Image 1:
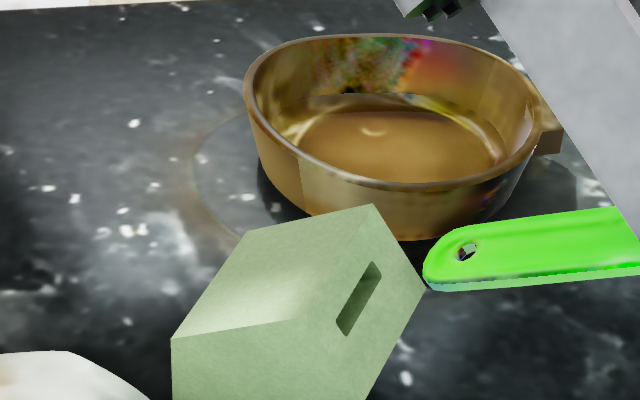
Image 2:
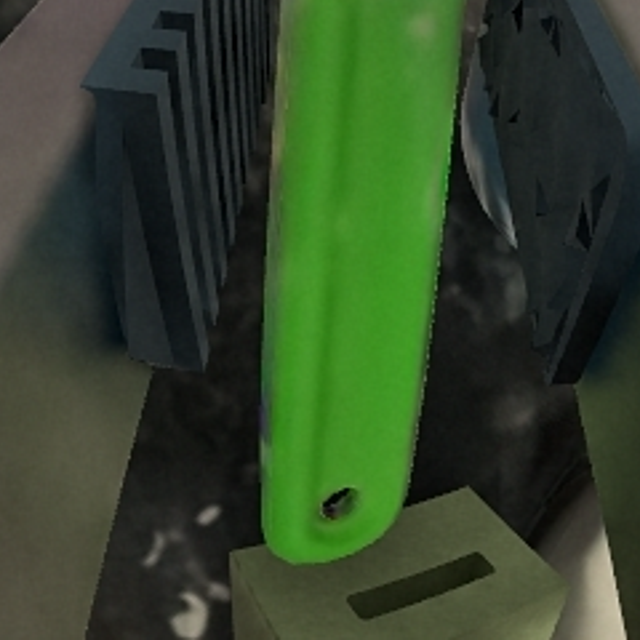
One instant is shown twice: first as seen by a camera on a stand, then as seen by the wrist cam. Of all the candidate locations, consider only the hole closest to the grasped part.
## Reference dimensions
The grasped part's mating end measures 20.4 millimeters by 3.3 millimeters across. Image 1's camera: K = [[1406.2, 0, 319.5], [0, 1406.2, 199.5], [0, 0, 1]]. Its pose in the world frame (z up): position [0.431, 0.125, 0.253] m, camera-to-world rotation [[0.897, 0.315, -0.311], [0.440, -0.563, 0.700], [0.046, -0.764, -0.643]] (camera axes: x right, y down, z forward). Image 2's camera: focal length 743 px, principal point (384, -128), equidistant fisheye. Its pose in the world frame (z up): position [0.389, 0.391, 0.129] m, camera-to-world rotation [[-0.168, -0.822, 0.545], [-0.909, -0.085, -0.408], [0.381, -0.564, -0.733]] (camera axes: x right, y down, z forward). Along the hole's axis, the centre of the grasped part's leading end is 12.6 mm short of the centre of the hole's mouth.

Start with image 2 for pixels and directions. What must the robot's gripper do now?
Swing the grasped part's tail end 3° to the near side, pivoting on its leading end. Turn it 5° clockwise, as seen from its tail end. Shift the grasped part 0.013 m right and 0.005 m to the far side. Then push it straight in.
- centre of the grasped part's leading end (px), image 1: (427, 261)
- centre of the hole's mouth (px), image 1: (359, 298)
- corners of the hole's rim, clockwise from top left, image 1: (372, 259), (382, 275), (346, 338), (334, 321)
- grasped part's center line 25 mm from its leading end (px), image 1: (518, 251)
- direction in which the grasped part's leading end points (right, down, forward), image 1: [-0.78, 0.12, 0.62]
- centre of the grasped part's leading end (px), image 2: (334, 552)
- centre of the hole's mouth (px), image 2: (423, 585)
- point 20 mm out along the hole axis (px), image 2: (439, 503)
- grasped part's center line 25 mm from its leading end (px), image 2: (345, 417)
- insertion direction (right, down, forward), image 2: [-0.08, 1.00, -0.03]
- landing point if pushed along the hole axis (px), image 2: (329, 601)
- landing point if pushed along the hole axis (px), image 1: (385, 269)
